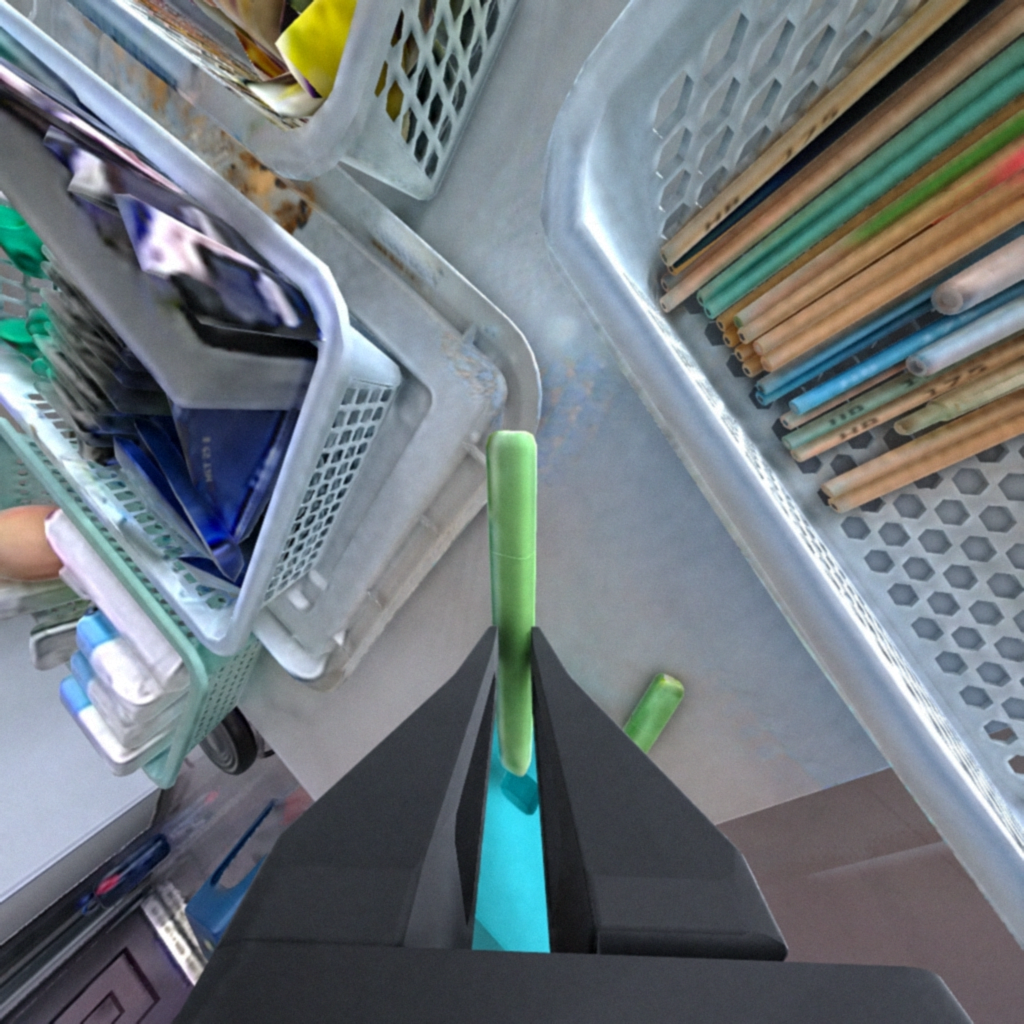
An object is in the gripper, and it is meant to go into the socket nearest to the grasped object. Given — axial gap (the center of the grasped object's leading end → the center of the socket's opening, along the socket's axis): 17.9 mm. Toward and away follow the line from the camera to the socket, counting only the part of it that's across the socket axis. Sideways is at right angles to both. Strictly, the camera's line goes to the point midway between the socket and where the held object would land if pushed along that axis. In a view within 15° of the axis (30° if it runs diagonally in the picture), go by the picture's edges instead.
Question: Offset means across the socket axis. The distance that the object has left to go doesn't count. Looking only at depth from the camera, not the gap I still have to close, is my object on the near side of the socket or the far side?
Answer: It's on the near side.
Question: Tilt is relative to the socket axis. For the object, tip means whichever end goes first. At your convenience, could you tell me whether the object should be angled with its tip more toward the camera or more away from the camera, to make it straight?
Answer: Toward
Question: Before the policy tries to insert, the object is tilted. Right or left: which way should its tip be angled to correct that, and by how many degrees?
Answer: Left, 15 degrees
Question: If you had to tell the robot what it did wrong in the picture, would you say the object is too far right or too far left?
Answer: I'd say it's too far left.
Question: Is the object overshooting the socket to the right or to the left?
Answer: left
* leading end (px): (514,764)
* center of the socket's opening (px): (520,789)
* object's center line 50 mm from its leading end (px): (513,680)
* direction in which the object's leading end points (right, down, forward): [0.01, 0.94, 0.34]
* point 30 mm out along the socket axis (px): (540,747)
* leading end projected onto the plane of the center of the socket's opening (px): (503,788)
